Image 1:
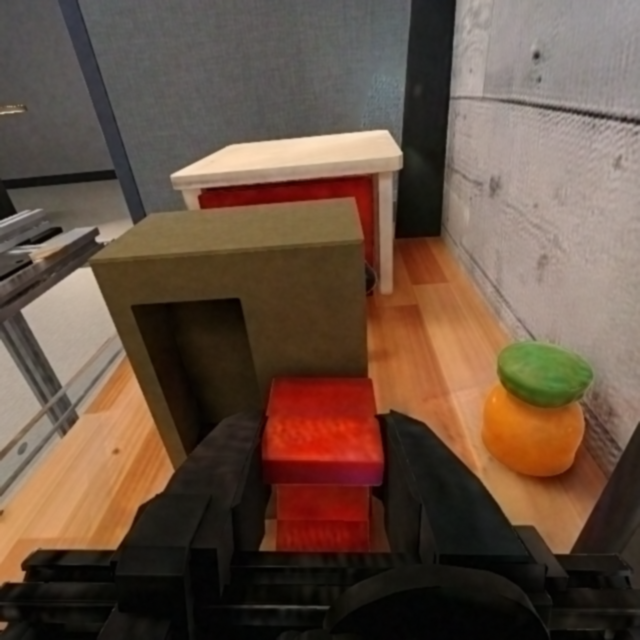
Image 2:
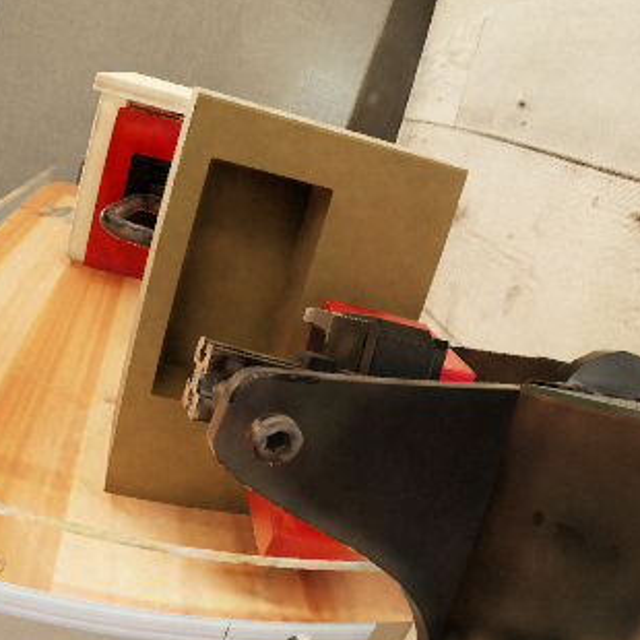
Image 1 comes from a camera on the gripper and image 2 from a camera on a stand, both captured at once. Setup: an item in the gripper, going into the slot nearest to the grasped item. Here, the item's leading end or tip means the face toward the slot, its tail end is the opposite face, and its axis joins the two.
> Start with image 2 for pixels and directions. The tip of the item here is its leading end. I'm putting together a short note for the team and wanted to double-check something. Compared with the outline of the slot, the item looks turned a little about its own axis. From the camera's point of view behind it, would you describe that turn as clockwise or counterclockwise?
Clockwise
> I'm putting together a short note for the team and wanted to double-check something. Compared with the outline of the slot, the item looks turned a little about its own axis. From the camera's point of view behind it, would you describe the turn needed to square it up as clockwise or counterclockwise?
Counterclockwise
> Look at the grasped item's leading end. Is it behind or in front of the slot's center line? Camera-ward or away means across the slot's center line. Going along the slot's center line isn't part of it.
Behind
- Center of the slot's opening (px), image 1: [210, 391]
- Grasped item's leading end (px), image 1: [323, 448]
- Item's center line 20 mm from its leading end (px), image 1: [322, 504]
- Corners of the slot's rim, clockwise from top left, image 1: [129, 305], [239, 297], [273, 458], [188, 461]
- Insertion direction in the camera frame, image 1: [0.02, -0.51, 0.86]
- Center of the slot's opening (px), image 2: [238, 297]
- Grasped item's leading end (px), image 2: [332, 410]
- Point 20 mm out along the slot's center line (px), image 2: [248, 332]
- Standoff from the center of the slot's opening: 1.1 mm
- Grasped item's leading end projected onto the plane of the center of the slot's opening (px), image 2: [331, 408]
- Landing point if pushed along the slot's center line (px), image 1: [323, 445]
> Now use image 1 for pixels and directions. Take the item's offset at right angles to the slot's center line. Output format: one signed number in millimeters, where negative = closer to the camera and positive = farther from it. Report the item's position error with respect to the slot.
15.9
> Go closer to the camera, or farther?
Closer.
